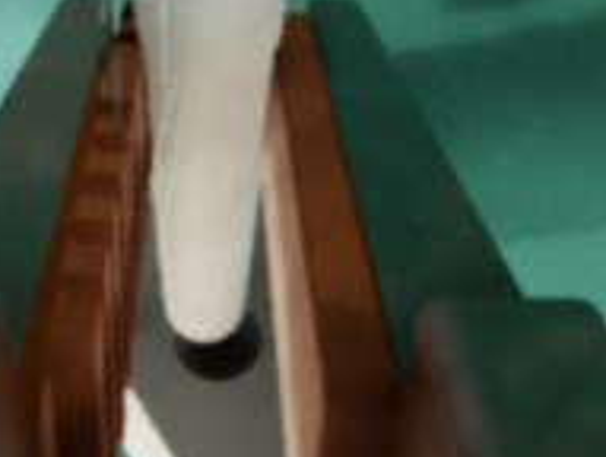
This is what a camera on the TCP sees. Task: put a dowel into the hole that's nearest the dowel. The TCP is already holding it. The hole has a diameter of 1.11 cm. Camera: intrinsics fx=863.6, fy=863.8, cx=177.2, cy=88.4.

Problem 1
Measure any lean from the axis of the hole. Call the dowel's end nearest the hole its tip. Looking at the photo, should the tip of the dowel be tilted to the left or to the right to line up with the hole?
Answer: To the right.
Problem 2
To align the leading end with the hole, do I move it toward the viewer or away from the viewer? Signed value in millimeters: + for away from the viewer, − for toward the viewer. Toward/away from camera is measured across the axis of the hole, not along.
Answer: 0
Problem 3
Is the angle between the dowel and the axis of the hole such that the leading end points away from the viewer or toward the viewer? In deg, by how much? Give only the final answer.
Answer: away, 11.6°
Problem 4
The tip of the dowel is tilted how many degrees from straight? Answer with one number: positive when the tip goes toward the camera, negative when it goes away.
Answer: -11.6°
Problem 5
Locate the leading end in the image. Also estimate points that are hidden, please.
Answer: (204,304)
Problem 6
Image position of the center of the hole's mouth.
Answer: (218,340)
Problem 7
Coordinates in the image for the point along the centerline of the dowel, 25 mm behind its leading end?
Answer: (205,229)
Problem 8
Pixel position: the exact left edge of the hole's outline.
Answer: (178,343)
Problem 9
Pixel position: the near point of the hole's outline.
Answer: (221,379)
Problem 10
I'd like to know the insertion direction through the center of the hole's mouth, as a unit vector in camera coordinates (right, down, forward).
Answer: [0.07, 0.70, 0.71]
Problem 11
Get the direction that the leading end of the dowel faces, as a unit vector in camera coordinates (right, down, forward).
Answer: [0.02, 0.54, 0.84]
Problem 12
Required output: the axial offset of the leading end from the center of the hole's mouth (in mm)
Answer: 9 mm
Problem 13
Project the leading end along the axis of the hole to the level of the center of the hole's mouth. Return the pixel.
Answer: (207,339)
